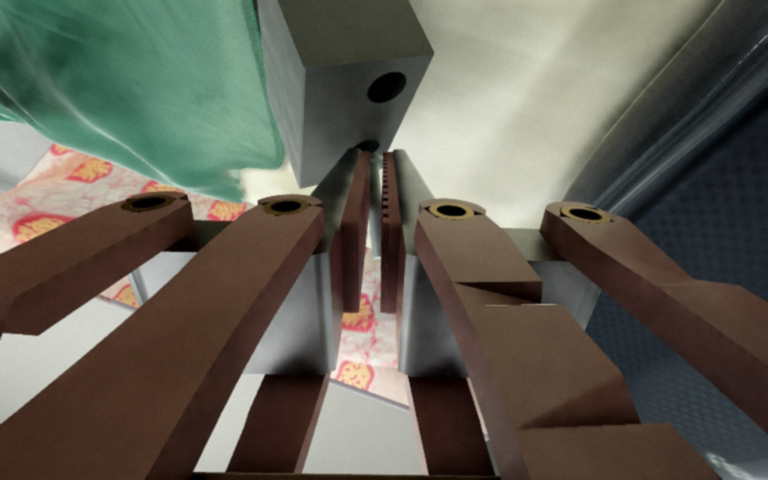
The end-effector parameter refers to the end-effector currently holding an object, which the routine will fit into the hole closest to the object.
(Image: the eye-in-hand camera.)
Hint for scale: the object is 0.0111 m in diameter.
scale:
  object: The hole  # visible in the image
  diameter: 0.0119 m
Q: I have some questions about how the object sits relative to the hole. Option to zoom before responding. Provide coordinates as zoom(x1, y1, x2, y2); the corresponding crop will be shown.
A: zoom(320, 100, 480, 260)
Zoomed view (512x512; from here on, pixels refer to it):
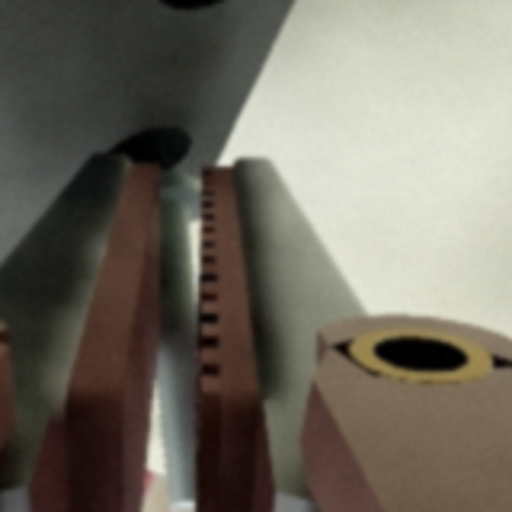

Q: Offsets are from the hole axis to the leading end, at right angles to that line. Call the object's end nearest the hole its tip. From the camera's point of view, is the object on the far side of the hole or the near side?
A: The near side

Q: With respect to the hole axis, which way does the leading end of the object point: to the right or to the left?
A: right

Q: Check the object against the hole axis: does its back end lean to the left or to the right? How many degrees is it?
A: 15° left
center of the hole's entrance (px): (144, 158)
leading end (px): (158, 181)
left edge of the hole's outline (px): (96, 178)
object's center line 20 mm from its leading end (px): (178, 350)
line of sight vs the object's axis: 64°
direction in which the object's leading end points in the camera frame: [-0.12, -0.97, 0.20]
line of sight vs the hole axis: 63°
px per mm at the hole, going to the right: 8.6
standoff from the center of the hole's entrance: 5 mm
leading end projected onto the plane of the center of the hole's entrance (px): (144, 147)
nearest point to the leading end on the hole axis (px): (157, 191)
